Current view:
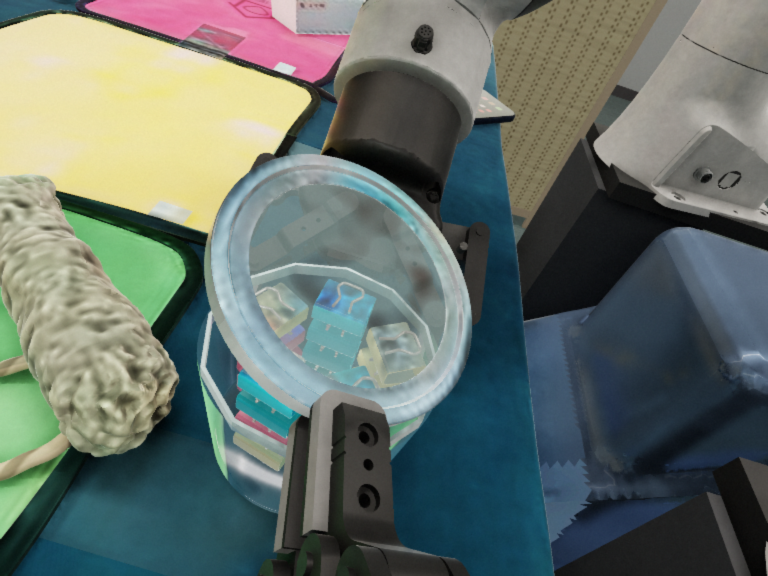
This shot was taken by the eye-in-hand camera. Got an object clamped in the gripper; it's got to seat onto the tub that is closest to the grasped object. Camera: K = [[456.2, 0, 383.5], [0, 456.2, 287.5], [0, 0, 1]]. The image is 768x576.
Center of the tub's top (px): (327, 343)
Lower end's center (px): (351, 284)
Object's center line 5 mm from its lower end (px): (358, 278)
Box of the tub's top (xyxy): [202, 262, 440, 455]
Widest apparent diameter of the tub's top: 239 px
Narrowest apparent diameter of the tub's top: 192 px
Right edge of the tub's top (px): (440, 374)
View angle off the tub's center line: 38°
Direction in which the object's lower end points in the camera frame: [-0.54, 0.41, 0.73]
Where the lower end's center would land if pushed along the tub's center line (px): (336, 336)
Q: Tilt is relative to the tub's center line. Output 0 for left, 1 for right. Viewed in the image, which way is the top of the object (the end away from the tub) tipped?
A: 1
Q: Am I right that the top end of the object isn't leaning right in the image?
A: No
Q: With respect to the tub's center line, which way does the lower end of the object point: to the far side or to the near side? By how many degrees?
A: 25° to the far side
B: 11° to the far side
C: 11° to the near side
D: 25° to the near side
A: B
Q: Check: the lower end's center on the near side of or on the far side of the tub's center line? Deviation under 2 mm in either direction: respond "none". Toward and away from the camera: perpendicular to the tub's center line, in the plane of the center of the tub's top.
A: Far side
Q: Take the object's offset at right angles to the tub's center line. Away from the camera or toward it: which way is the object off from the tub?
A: away
